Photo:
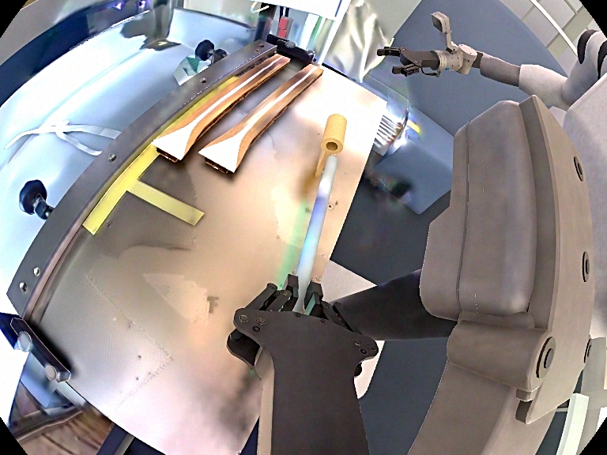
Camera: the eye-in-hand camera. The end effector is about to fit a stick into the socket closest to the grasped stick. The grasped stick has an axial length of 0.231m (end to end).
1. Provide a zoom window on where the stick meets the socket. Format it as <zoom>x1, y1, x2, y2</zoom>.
<zoom>270, 110, 370, 210</zoom>
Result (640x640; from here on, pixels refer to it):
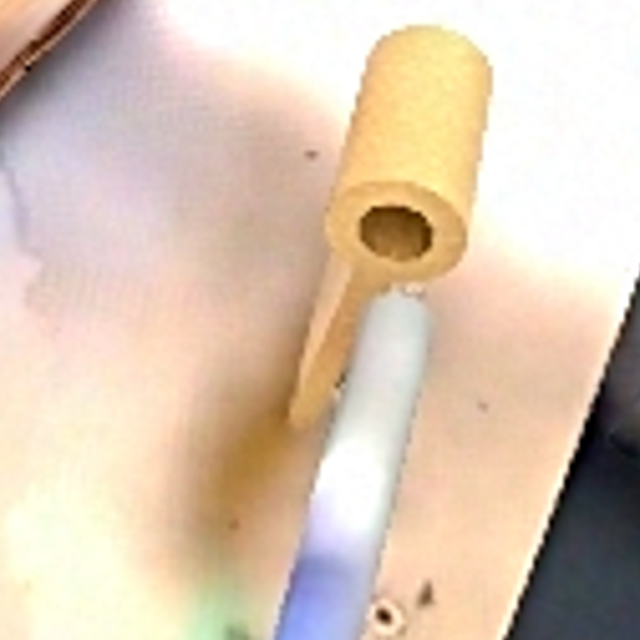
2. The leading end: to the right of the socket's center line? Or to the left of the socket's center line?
right
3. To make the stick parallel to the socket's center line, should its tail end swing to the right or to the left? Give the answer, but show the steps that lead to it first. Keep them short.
Leading end at (398, 319)
50 mm back along its center line: (341, 547)
If it were straight, that would be at (352, 547)
The difference has a component of 10.3 px to the left
At about 6.53 px/mm, that's 10.3 / 6.53 = 1.6 mm
Its tail end leans asin(1.6 / 50) = 2° that way, so its leading end points to the right
Answer: right
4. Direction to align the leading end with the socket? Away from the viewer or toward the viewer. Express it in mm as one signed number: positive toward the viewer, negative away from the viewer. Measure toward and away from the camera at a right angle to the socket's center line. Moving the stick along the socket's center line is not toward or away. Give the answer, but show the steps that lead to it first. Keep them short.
Leading end at (398, 319), socket at (396, 233)
Gap along the axis ≈ 11.9 mm
Pushed straight in, it lands at (408, 273)
Its miss has a component of 37.3 px away from the viewer
Scale that way ≈ 4.08 px/mm
Offset = 37.3 / 4.08 = 9.1 mm
Answer: 9.1
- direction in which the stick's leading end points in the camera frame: [0.24, -0.86, 0.45]
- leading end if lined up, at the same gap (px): (386, 279)
